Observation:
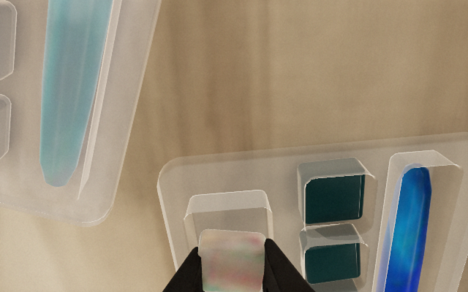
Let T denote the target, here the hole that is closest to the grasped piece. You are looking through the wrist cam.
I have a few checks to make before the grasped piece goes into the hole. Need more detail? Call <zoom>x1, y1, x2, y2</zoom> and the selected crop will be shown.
<zoom>130, 102, 320, 292</zoom>
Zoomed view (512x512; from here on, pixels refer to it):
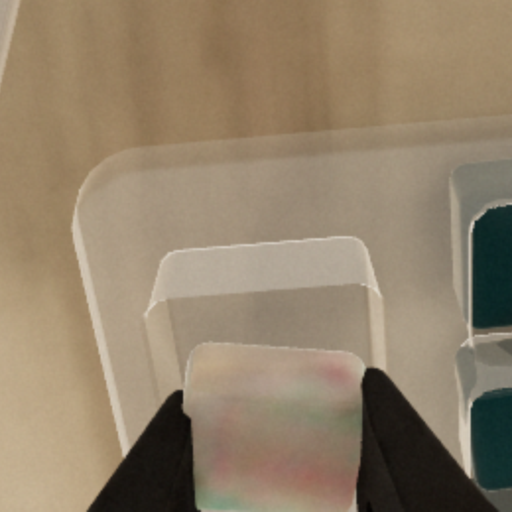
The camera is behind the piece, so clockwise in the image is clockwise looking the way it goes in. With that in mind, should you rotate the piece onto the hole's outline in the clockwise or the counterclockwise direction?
Rotate it in the counterclockwise direction.
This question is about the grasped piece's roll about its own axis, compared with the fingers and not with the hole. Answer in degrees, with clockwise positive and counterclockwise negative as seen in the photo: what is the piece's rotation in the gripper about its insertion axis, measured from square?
+6.1°
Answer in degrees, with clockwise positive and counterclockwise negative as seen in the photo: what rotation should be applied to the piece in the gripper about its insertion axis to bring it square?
-6.1°
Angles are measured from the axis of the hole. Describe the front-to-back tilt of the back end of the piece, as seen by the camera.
Leaning toward the camera
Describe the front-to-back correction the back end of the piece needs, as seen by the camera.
Leaning away from the camera
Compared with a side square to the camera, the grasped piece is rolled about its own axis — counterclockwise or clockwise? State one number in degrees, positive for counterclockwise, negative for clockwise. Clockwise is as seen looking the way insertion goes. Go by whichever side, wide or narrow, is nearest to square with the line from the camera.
-5.6
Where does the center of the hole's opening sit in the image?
(271, 380)
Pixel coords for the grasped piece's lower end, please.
(271, 400)
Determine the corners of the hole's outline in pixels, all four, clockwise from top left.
(139, 303), (384, 283), (391, 449), (170, 466)
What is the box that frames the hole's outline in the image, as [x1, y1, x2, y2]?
[139, 283, 391, 466]
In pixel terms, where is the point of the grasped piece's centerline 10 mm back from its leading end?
(271, 462)
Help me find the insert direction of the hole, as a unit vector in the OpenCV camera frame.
[-0.02, -0.45, 0.89]
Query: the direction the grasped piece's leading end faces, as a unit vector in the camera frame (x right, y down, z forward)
[-0.01, -0.42, 0.91]
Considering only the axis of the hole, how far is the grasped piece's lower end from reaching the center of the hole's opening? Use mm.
3 mm
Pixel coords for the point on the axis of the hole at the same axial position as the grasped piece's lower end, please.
(271, 398)
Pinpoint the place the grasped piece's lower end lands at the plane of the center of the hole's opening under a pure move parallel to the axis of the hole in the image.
(271, 382)
